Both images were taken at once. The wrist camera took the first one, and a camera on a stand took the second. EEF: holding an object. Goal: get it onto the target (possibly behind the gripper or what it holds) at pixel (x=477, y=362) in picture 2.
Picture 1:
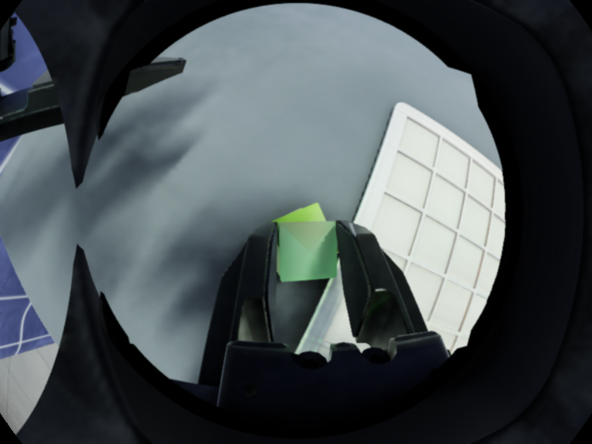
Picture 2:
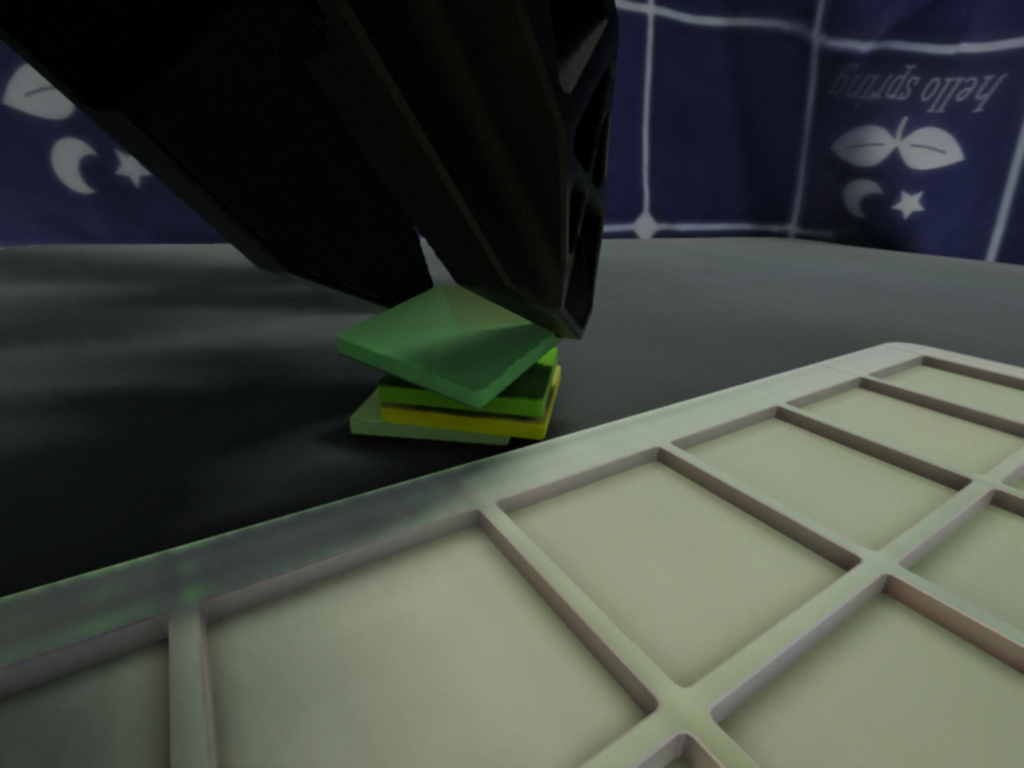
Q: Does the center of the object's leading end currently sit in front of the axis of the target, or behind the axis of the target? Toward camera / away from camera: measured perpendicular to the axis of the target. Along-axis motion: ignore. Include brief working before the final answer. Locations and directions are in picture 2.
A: Leading end at (457,344), target at (477,362)
Gap along the axis ≈ 5.2 mm
Pushed straight on, it lands at (457,374)
Its miss has a component of 11.9 px toward the viewer
Scale that way ≈ 1.98 px/mm
Offset = 11.9 / 1.98 = 6.0 mm
Answer: In front
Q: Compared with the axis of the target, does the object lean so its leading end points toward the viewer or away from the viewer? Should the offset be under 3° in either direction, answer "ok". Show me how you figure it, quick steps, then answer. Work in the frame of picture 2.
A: If it were straight, the object would be seen about 73° from end-on
It's seen about 61° from end-on
Its back end leans 73 - 61 = 12° toward the viewer, so its leading end points away from the viewer
Answer: Away
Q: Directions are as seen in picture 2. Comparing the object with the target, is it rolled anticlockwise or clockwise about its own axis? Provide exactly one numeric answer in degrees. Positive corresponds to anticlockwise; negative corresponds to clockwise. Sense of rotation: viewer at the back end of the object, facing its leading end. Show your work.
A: Across its leading end, its midline runs from (395,323) to (528,369)
Matched to the target, that would run from (379,334) to (538,355)
So it's rolled about 21° clockwise
Answer: -21
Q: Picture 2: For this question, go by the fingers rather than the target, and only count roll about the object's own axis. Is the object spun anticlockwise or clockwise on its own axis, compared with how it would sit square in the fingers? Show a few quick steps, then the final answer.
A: Across its leading end, its midline runs from (395,323) to (528,369)
Square in the fingers, that would run from (397,322) to (527,371)
So it's rolled about 2° anticlockwise
Answer: Anticlockwise
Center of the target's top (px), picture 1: (304,236)
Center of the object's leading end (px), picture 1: (307,250)
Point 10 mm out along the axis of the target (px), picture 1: (306,234)
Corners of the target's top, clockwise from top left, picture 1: (268,222), (318,201), (339,251), (289,273)
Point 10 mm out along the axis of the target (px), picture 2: (477,307)
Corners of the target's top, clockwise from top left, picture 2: (374,382), (429,336), (559,346), (543,398)
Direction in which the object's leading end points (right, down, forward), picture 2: [-0.05, 0.84, 0.54]
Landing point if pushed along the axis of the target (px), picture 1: (306,250)
